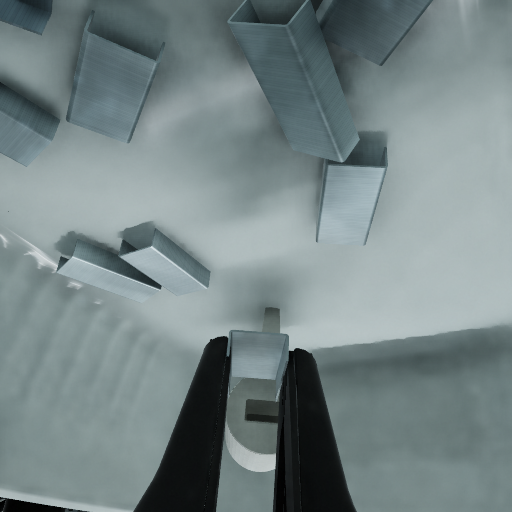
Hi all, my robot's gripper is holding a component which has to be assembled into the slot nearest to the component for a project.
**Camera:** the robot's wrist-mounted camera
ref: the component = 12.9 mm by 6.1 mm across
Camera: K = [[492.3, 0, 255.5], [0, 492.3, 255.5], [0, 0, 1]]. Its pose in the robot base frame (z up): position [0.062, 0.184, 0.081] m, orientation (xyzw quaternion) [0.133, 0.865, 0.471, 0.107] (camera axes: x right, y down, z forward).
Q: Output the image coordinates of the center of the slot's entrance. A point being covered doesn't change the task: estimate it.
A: [266, 411]

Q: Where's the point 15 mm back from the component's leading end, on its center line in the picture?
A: [255, 368]

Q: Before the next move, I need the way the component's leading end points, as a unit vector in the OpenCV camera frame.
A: [-0.05, 0.53, 0.84]

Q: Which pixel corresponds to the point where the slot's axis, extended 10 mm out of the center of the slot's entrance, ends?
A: [269, 402]

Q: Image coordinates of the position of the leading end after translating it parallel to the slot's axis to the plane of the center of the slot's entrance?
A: [247, 415]

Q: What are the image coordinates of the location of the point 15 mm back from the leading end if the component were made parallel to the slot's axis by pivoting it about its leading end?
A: [256, 368]

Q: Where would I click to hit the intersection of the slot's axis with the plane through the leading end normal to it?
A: [275, 382]

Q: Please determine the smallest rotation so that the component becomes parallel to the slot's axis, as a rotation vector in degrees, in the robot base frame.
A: [0, 0, -1]

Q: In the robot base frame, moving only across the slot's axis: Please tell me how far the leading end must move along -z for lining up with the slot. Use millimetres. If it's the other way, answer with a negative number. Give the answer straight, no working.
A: 2

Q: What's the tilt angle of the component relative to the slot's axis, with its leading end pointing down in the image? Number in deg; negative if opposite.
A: 0

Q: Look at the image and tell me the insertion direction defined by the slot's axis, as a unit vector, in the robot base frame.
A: [0.39, 0.92, 0.00]

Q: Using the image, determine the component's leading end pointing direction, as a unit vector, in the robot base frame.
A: [0.37, 0.93, 0.00]

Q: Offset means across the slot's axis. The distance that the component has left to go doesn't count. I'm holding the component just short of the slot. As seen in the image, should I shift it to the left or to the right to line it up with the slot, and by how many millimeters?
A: To the right, 6 mm

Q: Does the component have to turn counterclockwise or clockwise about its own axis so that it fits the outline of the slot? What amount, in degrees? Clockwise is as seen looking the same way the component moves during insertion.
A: 0 deg

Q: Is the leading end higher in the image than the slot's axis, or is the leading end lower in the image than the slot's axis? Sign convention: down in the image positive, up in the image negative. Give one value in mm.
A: 1

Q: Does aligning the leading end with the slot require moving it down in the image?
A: No

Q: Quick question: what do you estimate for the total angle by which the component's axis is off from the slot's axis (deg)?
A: 1

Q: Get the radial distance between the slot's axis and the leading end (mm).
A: 6
